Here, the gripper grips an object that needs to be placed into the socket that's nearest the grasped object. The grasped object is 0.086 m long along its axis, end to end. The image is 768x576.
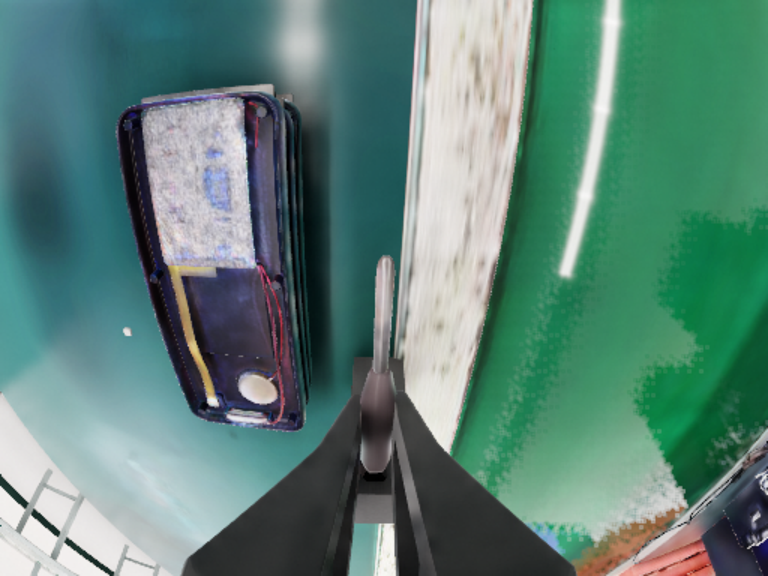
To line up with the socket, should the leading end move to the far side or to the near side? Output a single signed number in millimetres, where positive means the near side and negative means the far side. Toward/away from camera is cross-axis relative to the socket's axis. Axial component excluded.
+0.5
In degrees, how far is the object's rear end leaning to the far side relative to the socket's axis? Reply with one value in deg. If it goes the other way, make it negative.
-6
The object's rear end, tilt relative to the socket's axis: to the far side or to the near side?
Near side
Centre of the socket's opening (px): (374, 469)
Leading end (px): (375, 463)
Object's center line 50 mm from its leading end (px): (380, 376)
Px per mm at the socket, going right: 2.8
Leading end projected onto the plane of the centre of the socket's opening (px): (374, 468)
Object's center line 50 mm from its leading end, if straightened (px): (381, 362)
